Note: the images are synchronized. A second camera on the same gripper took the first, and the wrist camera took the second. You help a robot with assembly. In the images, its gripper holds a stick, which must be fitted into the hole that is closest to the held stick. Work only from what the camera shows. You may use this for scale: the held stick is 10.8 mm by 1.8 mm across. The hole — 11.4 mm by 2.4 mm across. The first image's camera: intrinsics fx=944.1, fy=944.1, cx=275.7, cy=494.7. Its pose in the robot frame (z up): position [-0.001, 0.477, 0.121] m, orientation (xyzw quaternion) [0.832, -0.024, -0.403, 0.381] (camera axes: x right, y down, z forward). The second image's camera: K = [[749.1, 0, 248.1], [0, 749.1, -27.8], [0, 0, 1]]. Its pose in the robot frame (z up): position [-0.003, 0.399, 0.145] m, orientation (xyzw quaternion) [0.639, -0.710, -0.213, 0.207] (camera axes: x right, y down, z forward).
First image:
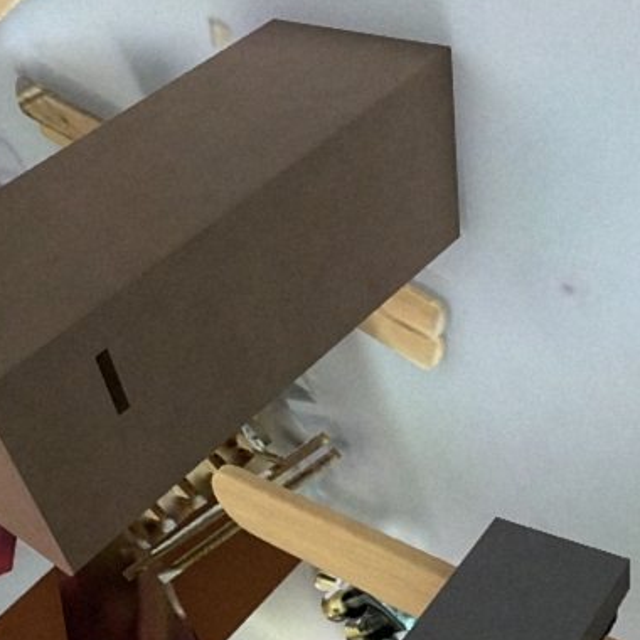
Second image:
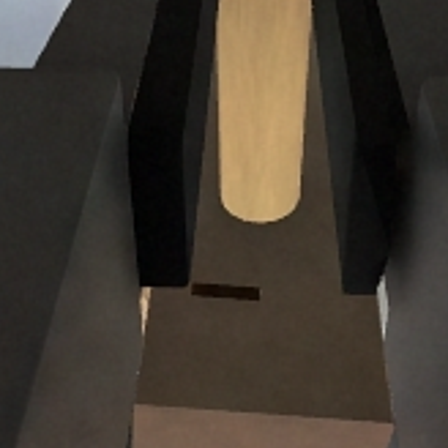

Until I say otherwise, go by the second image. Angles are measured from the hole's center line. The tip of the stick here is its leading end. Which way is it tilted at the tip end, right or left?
right
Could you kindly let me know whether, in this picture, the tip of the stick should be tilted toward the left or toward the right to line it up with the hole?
The tip should be tilted toward the left.
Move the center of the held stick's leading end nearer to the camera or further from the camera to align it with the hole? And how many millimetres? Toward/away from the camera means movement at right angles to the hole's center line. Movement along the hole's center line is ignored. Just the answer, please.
4.8 mm further
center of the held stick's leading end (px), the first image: (217,487)
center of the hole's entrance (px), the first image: (112,382)
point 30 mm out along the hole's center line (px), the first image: (259,459)
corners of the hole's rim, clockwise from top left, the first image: (94,357), (107,347), (130,407), (118,416)
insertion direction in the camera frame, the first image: [-0.73, -0.40, 0.56]
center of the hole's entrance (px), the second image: (226,291)
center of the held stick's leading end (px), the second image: (259,218)
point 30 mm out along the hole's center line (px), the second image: (241,170)
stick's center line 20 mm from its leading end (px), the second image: (261,116)
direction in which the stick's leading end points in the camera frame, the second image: [-0.01, 0.83, 0.56]
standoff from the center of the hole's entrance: 26.1 mm
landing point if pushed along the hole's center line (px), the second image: (243,321)
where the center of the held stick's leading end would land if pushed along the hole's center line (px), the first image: (93,418)
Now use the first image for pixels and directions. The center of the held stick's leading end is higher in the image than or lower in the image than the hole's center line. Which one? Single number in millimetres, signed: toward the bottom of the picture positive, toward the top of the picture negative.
5.9
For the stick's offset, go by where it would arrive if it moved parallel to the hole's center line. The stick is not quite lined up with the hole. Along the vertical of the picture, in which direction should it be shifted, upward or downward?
Upward
